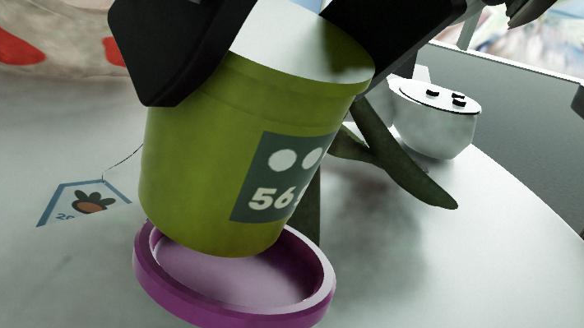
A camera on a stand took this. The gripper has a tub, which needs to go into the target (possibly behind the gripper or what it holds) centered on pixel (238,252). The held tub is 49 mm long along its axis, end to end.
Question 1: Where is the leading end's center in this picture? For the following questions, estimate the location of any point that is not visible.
[209, 210]
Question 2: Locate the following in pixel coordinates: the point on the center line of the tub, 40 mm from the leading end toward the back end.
[263, 66]
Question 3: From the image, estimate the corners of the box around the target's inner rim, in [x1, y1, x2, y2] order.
[152, 209, 321, 306]
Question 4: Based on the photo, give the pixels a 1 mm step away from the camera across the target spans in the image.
2.1
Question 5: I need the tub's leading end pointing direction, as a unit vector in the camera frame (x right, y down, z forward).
[-0.34, 0.76, 0.56]
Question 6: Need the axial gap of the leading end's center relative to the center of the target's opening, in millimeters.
5.0 mm
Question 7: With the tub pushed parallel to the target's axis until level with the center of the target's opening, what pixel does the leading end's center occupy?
[205, 227]
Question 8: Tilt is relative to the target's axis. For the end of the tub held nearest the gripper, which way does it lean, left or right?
right
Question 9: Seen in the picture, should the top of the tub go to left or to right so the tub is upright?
left
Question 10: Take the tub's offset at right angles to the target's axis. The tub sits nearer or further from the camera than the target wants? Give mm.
Further, 8.8 mm.
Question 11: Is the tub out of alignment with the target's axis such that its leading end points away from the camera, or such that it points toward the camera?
away
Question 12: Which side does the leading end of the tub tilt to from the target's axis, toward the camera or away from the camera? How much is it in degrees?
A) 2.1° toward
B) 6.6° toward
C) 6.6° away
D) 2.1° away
C
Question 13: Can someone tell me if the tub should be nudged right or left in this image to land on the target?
It should be nudged right.
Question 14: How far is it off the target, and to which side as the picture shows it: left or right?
9.5 mm to the left
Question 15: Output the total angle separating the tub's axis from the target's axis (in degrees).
9.2°
